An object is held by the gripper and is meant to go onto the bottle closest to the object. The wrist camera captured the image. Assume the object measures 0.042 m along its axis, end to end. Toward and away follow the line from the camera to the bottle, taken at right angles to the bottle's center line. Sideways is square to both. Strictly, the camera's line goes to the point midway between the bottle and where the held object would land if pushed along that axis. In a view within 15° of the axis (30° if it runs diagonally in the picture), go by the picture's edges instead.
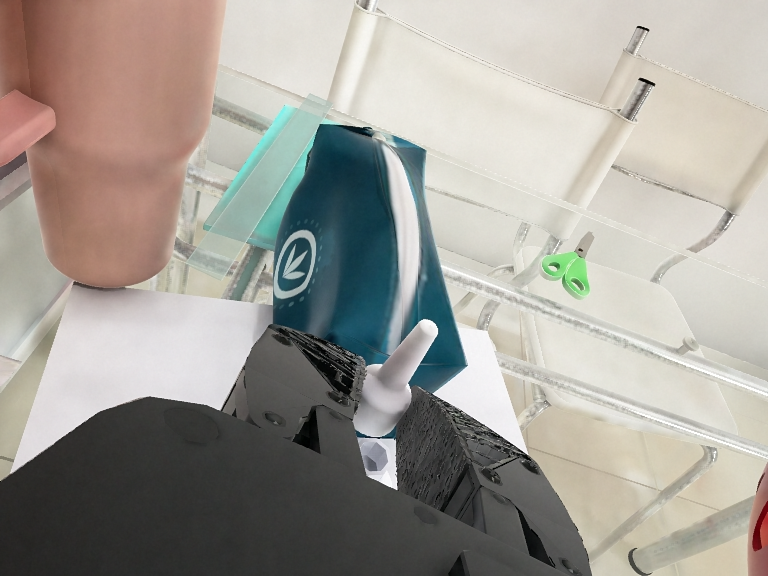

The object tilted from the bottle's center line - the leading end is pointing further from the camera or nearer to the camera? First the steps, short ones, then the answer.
If it were straight, the object would be seen about 35° from end-on
It's seen about 45° from end-on
Its upper end leans 45 - 35 = 10° further from the camera, so its leading end points nearer to the camera
=> nearer
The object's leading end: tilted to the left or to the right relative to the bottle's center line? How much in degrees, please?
left, 2 degrees
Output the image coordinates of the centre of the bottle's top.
(372, 456)
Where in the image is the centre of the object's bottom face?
(367, 412)
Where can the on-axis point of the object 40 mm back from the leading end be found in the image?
(426, 330)
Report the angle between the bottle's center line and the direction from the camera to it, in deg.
31 degrees
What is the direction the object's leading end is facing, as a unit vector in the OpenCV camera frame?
[-0.44, 0.71, 0.54]
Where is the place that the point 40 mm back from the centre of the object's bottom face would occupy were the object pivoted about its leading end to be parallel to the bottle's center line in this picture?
(412, 341)
